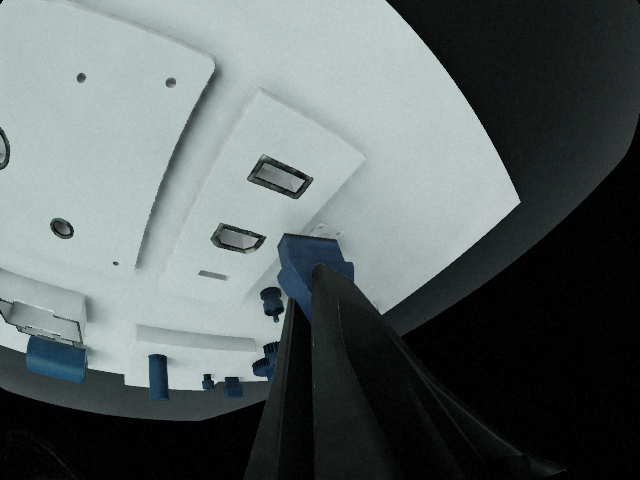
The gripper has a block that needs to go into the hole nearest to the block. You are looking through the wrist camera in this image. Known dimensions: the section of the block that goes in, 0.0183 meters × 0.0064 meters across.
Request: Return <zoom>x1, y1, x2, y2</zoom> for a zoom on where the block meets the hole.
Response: <zoom>220, 140, 360, 280</zoom>
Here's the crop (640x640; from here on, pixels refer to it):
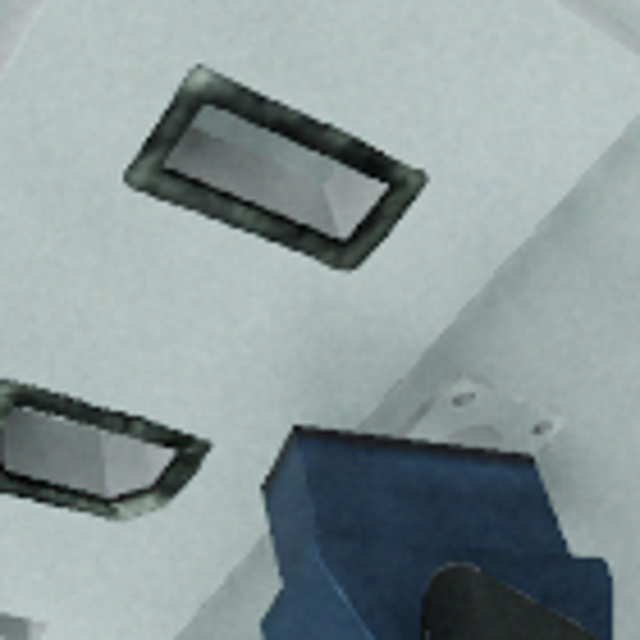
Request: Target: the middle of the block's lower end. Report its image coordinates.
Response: (400, 470)
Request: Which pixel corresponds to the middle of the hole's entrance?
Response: (280, 179)
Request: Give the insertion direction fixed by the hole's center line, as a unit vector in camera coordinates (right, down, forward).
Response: [-0.27, -0.74, 0.62]
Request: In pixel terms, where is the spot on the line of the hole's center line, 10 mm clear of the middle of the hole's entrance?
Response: (301, 254)
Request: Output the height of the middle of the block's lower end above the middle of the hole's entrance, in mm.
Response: 30.5 mm
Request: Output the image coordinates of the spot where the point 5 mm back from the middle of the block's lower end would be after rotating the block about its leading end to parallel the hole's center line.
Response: (418, 527)
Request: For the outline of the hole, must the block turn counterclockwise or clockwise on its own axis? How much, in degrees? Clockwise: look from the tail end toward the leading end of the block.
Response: clockwise, 12.1 deg
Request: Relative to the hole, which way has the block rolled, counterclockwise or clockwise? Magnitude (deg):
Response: counterclockwise, 12.1 deg
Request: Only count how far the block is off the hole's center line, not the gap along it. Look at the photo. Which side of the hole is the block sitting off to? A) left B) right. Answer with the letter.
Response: B
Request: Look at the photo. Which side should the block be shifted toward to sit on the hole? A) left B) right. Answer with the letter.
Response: A
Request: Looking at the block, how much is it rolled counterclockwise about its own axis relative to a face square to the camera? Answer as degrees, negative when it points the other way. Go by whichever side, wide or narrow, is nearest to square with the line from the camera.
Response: -35.7
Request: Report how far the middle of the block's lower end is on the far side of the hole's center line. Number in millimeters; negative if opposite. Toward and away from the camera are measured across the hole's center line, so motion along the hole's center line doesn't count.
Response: +3.4
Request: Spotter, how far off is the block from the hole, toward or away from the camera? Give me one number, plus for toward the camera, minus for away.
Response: -3.4 mm
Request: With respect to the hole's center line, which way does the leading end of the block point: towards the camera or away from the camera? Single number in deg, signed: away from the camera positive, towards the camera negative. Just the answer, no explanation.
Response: -1.6
